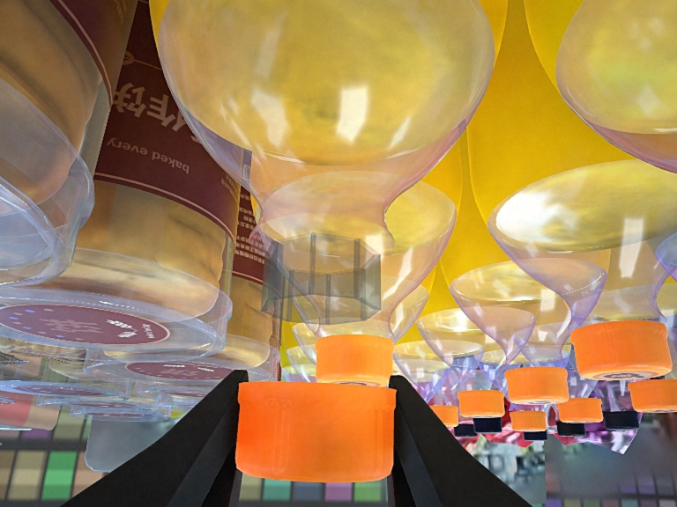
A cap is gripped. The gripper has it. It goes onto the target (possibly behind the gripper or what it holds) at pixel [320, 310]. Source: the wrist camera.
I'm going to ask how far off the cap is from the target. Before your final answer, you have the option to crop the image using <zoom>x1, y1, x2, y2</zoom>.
<zoom>190, 190, 470, 470</zoom>
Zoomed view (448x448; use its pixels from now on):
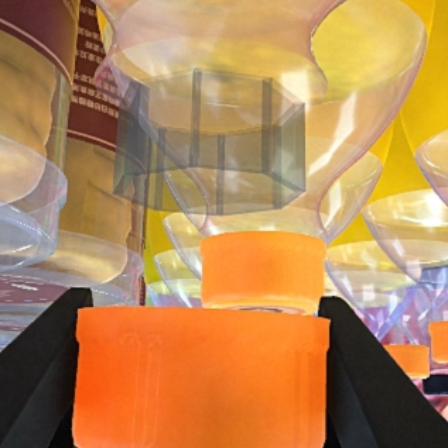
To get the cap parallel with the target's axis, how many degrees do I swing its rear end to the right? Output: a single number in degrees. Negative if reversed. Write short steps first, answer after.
Leading end at (204, 316)
10 mm back along its center line: (200, 400)
If it were straight, that would be at (202, 400)
The difference has a component of 1.6 px to the left
At about 8.24 px/mm, that's 1.6 / 8.24 = 0.2 mm
Its rear end leans asin(0.2 / 10) = 1° that way, so its leading end points to the right
Final answer: 1
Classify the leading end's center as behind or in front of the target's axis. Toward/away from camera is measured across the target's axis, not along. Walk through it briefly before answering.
Leading end at (204, 316), target at (207, 192)
Gap along the axis ≈ 16.6 mm
Pushed straight on, it lands at (208, 188)
Its miss has a component of 4.2 px toward the viewer
Scale that way ≈ 2.01 px/mm
Offset = 4.2 / 2.01 = 2.1 mm
Final answer: in front
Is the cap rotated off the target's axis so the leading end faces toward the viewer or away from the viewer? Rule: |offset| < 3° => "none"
toward
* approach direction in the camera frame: [0.02, -0.93, 0.37]
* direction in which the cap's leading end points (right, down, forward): [0.04, -0.95, 0.30]
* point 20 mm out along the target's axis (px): (203, 345)
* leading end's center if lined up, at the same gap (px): (204, 318)
